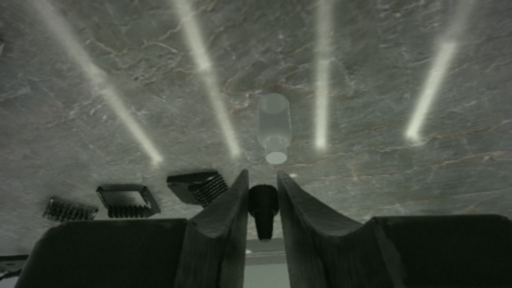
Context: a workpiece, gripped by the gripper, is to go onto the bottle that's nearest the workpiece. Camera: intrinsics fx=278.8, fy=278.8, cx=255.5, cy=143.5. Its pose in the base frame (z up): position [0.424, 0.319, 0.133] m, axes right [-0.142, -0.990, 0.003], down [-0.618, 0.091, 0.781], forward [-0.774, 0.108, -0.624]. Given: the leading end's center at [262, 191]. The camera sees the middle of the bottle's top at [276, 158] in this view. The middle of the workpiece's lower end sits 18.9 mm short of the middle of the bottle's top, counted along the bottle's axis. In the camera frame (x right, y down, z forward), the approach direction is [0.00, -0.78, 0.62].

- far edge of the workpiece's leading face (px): [263, 198]
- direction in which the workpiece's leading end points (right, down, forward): [-0.03, -0.77, 0.64]
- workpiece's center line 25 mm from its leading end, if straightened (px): [263, 240]
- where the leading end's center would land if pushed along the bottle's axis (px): [262, 161]
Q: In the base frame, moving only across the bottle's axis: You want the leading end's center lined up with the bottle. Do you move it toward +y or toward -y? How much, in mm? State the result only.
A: -y, 8 mm
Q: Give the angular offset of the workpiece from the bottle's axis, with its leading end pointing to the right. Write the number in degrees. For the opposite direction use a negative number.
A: -1.7
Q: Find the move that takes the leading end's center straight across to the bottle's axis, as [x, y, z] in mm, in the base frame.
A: [2.3, -8.2, 0.0]
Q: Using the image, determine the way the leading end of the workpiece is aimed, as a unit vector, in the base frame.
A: [-0.01, 0.03, -1.00]
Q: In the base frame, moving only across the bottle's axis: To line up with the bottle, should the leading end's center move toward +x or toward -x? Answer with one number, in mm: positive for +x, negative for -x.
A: 2
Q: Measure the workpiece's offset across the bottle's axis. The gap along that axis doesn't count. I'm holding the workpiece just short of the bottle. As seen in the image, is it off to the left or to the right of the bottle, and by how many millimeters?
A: To the left, 8 mm
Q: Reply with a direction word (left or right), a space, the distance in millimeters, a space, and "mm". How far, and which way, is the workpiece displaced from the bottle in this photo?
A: left 8 mm
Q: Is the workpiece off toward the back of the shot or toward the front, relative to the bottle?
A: Toward the back
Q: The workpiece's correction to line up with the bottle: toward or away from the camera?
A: Toward
